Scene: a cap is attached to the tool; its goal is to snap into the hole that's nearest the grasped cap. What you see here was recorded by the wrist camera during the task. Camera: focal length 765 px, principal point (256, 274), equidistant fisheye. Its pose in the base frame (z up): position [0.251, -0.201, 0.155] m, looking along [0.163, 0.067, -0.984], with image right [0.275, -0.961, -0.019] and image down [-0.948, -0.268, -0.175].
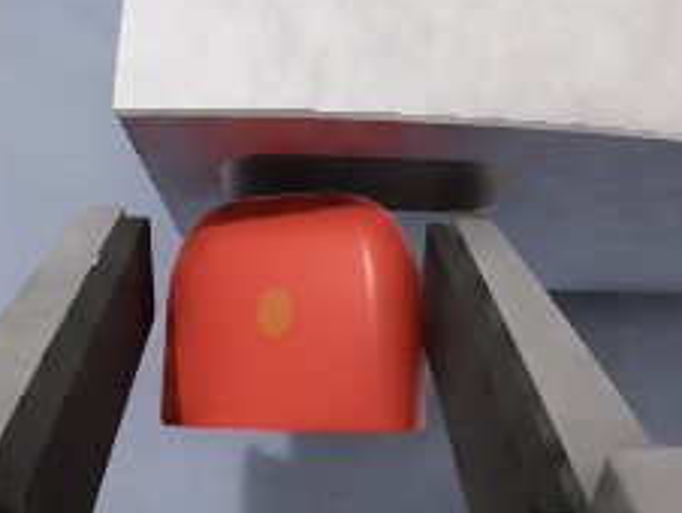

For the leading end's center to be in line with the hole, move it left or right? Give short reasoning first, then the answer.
Leading end at (297, 203), hole at (366, 186)
Gap along the axis ≈ 2.3 mm
Pushed straight in, it lands at (297, 184)
Its miss has a component of 68.8 px left
Scale that way ≈ 8.66 px/mm
Offset = 68.8 / 8.66 = 7.9 mm
Final answer: right
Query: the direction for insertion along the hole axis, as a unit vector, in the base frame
[0.97, 0.25, 0.00]
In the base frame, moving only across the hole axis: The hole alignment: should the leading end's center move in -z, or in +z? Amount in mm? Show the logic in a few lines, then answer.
Move right ≈ 7.9 mm, along [0.25, -0.97, 0.07]
Move away from the camera ≈ 0.7 mm, along [0.02, -0.07, -1.00]
z: 7.9 × 0.07 + 0.7 × -1.0 = -0.1 mm
Final answer: 0.1 mm -z
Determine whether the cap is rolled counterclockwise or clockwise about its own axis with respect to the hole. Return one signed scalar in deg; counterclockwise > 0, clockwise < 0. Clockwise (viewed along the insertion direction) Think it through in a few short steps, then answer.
Across its leading end, its midline runs from (217, 208) to (382, 197)
Matched to the hole, that would run from (211, 201) to (383, 204)
So it's rolled about 18° counterclockwise
Final answer: 18
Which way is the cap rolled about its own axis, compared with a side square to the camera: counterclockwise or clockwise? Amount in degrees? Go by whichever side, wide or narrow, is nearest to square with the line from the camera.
17° counterclockwise
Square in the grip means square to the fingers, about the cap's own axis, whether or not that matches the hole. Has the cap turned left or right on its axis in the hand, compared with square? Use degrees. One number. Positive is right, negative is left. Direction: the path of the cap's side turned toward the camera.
-18
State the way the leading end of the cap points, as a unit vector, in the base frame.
[0.97, 0.25, 0.00]
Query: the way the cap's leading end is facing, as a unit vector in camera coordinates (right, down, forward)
[0.02, -0.98, 0.17]
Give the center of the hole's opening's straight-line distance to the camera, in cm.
8.9 cm
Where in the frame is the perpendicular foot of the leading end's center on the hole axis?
(366, 205)
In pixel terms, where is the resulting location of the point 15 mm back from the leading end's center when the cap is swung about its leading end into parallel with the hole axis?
(294, 334)
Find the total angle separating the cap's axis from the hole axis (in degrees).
1
